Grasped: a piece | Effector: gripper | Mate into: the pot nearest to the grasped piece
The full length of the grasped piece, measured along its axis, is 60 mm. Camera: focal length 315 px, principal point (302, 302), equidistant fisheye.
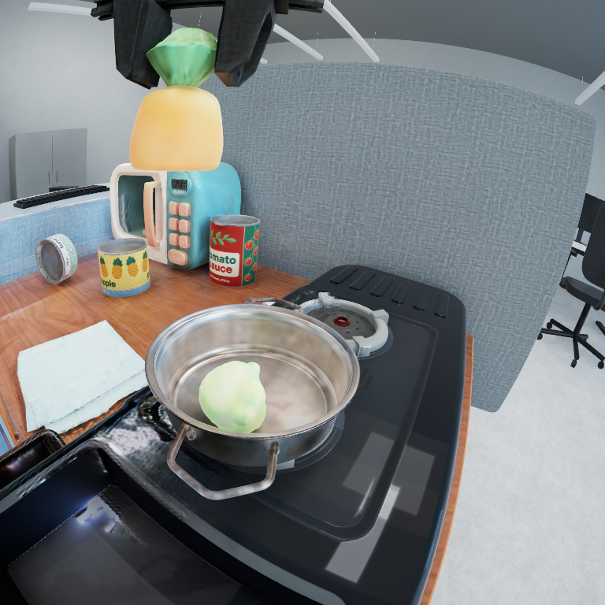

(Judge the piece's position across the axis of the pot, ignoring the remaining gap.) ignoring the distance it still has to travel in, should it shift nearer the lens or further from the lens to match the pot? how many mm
nearer the lens, 19.0 mm
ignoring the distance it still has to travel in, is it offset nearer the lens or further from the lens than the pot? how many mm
further from the lens, 19.0 mm
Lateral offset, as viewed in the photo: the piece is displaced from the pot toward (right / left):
Left
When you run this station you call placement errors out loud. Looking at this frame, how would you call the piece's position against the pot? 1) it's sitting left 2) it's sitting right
1
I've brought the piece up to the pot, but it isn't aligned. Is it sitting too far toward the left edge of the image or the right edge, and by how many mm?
The left edge, 36.0 mm
